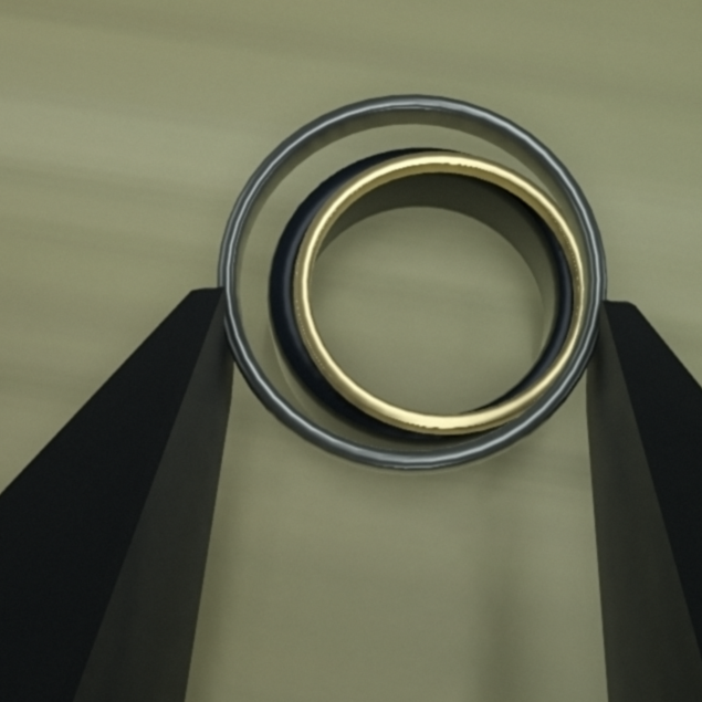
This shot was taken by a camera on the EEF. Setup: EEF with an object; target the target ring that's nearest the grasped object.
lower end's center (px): (410, 285)
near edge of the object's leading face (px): (387, 474)
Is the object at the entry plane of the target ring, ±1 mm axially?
no
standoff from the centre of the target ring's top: 19 mm
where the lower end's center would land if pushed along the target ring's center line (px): (403, 379)
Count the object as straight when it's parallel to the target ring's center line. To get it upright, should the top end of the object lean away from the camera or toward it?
away
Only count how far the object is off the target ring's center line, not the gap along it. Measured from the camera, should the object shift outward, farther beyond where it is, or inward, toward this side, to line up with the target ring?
Outward
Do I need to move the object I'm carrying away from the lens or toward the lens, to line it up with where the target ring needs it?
I need to move it away from the lens.
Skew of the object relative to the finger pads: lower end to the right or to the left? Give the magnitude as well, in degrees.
0.2° right
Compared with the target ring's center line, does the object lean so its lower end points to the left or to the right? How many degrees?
0.7° right
